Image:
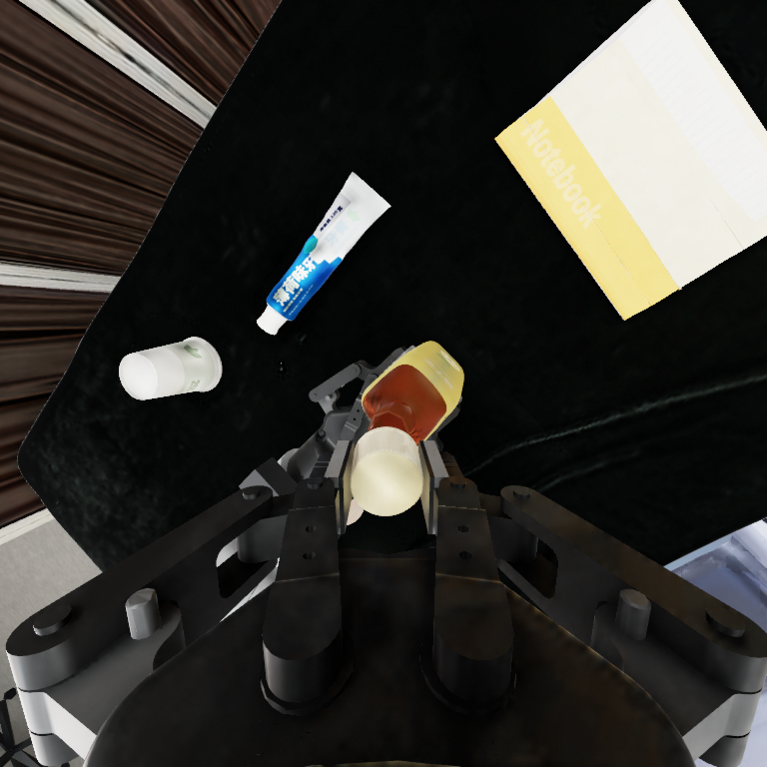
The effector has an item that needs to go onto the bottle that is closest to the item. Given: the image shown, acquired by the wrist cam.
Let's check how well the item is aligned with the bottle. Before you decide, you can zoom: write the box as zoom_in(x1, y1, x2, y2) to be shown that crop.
zoom_in(370, 360, 500, 490)
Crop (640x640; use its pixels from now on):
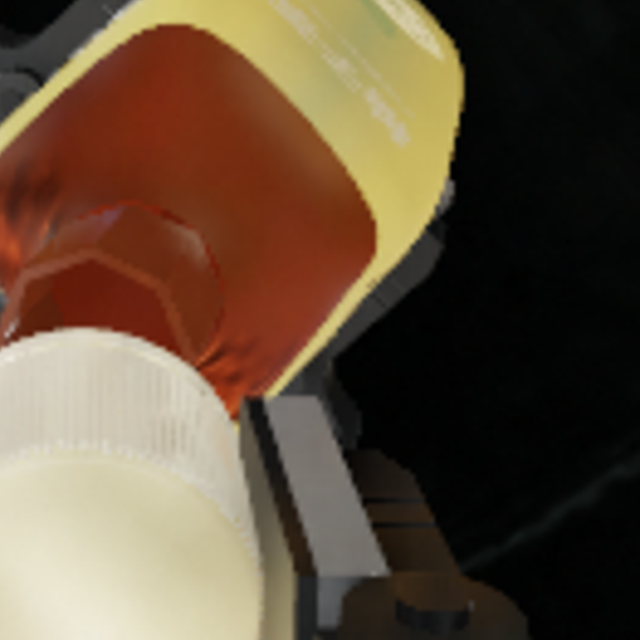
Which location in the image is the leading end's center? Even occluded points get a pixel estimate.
[85, 475]
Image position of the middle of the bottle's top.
[92, 348]
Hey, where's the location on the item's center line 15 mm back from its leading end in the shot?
[86, 553]
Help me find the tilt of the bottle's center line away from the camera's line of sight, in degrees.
24
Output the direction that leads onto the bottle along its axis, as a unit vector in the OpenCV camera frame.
[0.25, -0.20, 0.95]
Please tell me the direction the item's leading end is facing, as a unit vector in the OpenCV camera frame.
[0.01, -0.25, 0.97]
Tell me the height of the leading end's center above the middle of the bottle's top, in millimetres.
37.1
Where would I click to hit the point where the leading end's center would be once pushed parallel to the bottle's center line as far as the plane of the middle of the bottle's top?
[161, 349]
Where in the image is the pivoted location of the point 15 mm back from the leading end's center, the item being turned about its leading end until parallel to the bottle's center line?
[44, 543]
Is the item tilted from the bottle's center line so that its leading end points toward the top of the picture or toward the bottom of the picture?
up
